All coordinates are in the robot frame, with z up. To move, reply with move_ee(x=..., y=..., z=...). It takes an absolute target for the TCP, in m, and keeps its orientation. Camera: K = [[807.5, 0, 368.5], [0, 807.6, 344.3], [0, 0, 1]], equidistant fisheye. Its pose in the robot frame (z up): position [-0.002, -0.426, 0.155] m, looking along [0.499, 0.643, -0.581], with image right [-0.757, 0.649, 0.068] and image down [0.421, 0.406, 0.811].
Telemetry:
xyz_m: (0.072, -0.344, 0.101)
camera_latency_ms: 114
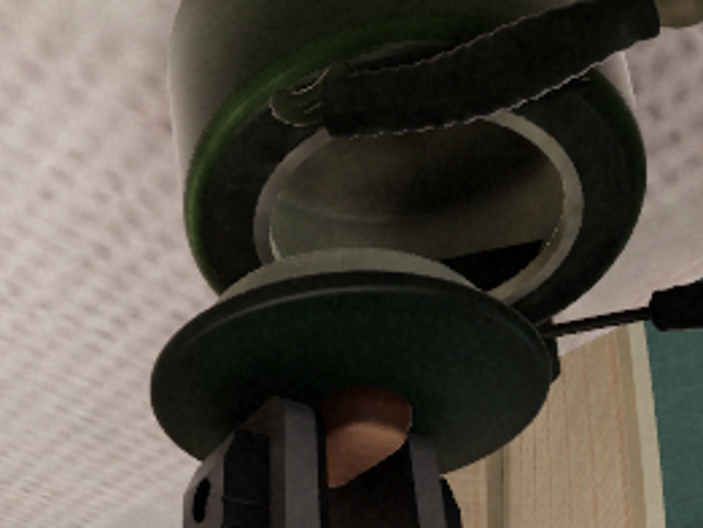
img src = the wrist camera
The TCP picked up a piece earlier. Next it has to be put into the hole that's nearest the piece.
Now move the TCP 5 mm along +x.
move_ee(x=0.077, y=-0.344, z=0.101)

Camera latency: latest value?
114 ms
